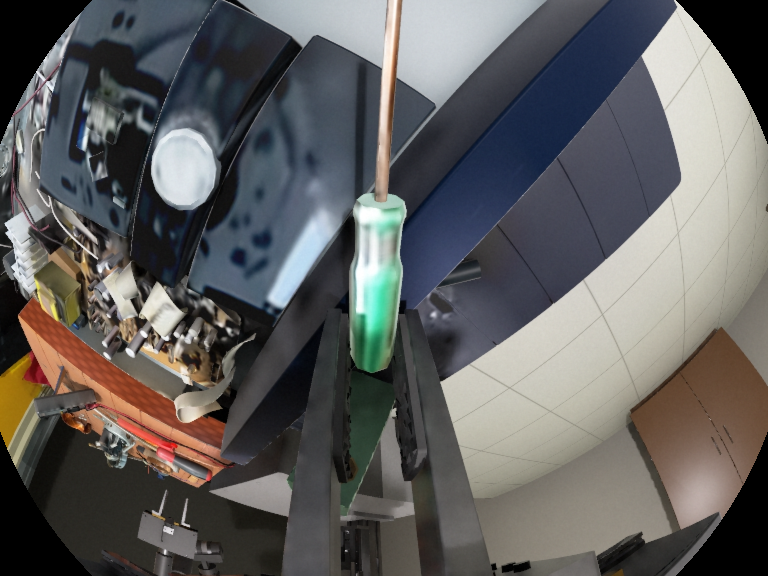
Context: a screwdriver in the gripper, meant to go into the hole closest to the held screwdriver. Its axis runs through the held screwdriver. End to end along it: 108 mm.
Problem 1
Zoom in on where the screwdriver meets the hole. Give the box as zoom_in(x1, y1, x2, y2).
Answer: zoom_in(80, 190, 430, 540)
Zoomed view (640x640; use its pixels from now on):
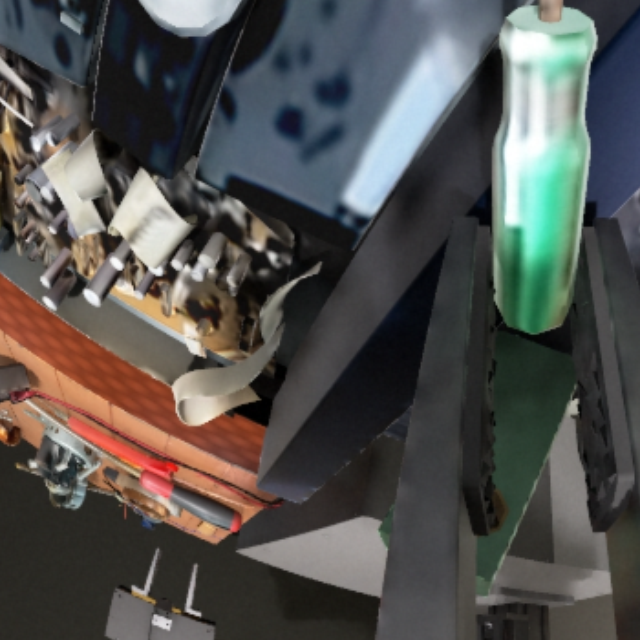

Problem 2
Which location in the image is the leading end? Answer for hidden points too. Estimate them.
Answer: (533, 308)

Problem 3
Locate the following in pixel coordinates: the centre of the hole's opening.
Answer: (478, 509)

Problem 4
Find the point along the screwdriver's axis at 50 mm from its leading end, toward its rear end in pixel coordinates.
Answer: (547, 53)

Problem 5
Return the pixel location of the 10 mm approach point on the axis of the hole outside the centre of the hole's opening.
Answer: (479, 499)

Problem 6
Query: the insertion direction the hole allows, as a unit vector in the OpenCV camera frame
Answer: [-0.15, 0.82, 0.55]

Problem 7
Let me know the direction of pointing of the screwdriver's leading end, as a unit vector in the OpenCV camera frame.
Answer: [-0.06, 0.78, 0.63]

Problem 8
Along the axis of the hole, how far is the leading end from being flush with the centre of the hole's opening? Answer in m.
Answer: 0.1125 m

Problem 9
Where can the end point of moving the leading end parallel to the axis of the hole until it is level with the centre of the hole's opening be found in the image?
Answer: (495, 510)

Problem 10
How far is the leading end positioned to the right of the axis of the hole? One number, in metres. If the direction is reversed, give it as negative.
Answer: 0.0059

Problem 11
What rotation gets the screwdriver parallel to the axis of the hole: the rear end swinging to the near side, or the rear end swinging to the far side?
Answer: Far side

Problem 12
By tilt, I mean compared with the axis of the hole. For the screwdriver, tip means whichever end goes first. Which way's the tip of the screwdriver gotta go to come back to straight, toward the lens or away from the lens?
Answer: Toward
